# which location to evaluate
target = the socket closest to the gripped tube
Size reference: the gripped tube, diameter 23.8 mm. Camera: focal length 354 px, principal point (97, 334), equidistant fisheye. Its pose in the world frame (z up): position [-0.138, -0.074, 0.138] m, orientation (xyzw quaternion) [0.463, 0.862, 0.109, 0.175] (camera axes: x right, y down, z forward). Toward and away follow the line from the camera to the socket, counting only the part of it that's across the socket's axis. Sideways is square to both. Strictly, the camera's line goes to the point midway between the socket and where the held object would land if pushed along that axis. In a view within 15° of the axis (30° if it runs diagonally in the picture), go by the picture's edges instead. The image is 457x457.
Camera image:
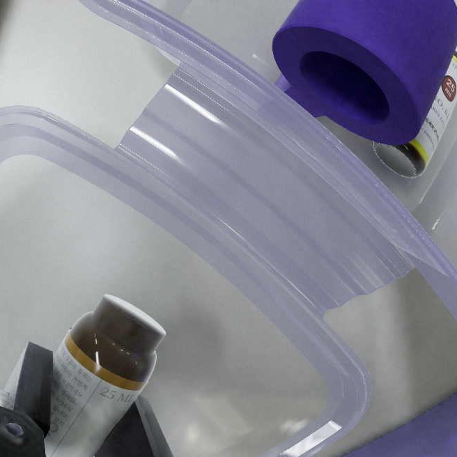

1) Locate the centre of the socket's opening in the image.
(343, 88)
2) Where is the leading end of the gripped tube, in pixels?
(135, 314)
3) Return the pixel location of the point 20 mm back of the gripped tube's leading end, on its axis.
(94, 377)
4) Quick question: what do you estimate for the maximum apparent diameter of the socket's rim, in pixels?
105
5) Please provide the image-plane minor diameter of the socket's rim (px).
48
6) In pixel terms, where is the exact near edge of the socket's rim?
(360, 68)
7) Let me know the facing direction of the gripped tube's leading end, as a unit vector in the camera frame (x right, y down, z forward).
[0.50, -0.81, -0.30]
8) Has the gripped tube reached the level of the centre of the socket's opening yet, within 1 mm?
no
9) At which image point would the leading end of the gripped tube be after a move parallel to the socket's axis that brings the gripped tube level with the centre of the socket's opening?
(306, 61)
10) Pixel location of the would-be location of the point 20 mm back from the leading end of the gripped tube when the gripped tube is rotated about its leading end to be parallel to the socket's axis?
(93, 372)
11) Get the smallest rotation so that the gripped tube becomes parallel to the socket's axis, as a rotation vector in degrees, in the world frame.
[0, 7, -2]
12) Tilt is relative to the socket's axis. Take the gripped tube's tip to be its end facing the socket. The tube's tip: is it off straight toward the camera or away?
Away, by 6°.
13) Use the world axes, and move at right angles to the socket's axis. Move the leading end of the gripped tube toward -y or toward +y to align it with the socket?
+y
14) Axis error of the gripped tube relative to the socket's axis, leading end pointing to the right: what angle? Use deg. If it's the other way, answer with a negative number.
-3
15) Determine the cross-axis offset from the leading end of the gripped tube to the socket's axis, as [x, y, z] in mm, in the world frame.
[0.0, 10.9, 0.9]
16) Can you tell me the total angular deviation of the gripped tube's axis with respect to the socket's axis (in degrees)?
7
